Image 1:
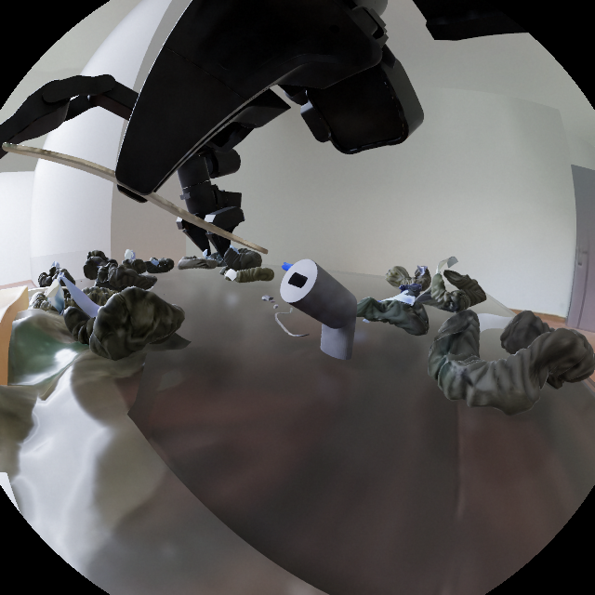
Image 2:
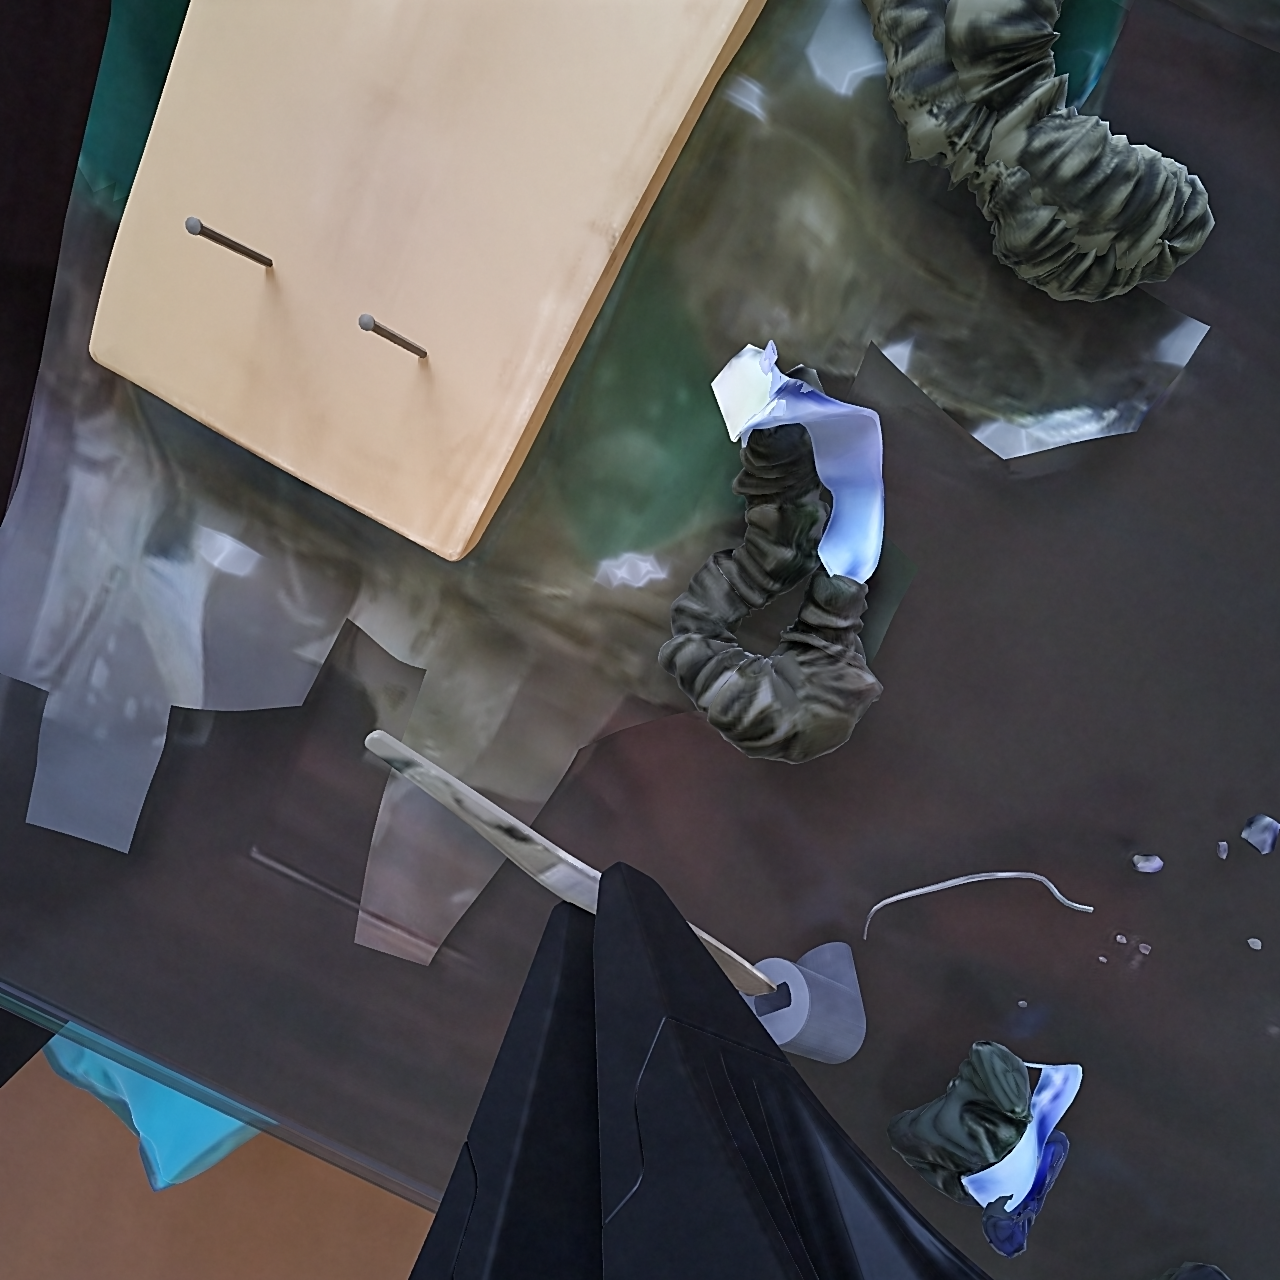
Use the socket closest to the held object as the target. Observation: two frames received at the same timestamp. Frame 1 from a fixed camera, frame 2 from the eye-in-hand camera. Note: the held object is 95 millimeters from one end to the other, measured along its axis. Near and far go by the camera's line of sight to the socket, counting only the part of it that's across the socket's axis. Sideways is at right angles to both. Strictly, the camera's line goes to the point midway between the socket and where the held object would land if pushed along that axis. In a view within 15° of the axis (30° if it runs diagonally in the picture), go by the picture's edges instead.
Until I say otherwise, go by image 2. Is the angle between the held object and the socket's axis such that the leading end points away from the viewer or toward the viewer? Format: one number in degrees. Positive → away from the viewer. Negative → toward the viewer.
-5

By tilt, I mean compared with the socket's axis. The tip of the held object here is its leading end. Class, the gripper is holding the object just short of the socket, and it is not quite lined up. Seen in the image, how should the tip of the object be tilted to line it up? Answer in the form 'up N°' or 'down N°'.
up 7°

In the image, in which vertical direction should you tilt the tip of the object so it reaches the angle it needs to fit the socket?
Up

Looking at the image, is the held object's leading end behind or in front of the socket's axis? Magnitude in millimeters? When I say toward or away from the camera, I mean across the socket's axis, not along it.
In front, 5.8 mm

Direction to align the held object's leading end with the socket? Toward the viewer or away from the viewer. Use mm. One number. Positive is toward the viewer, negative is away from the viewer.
-5.8
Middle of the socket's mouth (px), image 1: [297, 280]
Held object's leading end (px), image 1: [267, 252]
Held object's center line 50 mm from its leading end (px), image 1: [122, 187]
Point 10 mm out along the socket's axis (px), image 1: [277, 265]
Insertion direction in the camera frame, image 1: [0.65, 0.41, 0.64]
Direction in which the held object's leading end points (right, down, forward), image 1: [0.72, 0.28, 0.64]
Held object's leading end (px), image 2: [766, 992]
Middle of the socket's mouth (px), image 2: [772, 1000]
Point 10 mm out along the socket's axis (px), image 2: [747, 991]
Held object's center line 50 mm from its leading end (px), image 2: [597, 885]
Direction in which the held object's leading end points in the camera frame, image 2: [0.62, 0.58, 0.53]
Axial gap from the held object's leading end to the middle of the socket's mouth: 12.5 mm
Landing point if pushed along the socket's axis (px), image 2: [797, 1003]
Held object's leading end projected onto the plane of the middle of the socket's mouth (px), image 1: [292, 270]

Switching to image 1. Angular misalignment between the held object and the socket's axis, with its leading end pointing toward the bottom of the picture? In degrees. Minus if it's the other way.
-8

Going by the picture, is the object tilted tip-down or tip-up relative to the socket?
tip-up
